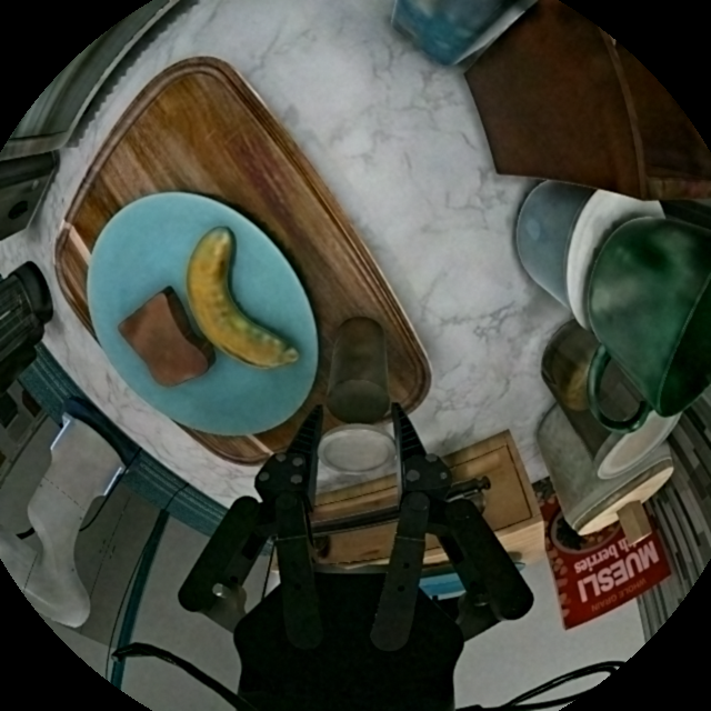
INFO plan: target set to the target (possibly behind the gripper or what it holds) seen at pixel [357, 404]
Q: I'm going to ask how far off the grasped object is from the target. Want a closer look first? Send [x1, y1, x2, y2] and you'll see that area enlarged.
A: [270, 340, 430, 500]
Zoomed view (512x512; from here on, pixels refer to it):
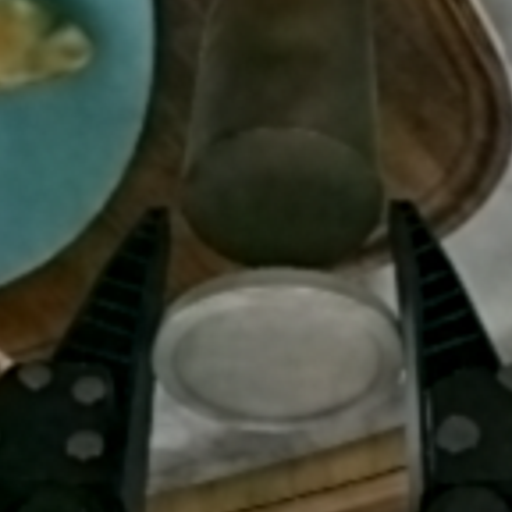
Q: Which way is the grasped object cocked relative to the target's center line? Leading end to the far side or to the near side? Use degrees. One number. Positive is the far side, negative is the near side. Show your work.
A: If it were straight, the grasped object would be seen about 54° from end-on
It's seen about 54° from end-on
Its tail end leans 54 - 54 = 0°
Answer: 0
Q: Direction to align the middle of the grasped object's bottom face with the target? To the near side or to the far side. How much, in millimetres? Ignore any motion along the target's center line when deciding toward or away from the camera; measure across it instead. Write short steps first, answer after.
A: Leading end at [278, 345], target at [281, 207]
Gap along the axis ≈ 29.2 mm
Pushed straight on, it lands at [283, 224]
Its miss has a component of 16.7 px to the far side
Scale that way ≈ 3.67 px/mm
Offset = 16.7 / 3.67 = 4.6 mm
Answer: 4.6 mm to the near side
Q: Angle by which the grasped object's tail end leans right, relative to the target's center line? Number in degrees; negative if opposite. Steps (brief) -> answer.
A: Leading end at [278, 345]
10 mm back along its center line: [278, 394]
If it were straight, that would be at [277, 394]
The difference has a component of 1.2 px right
At about 6.17 px/mm, that's 1.2 / 6.17 = 0.2 mm
Its tail end leans asin(0.2 / 10) = 1° that way, so its leading end points left
Answer: 1
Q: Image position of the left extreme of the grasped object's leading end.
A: [154, 341]
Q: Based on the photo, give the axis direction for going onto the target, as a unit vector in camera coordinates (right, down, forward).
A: [0.03, -0.57, 0.82]
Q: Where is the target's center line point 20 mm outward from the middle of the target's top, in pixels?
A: [277, 288]
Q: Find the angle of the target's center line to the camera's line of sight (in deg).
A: 45
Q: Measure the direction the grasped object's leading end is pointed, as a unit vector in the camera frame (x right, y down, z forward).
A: [0.01, -0.58, 0.82]
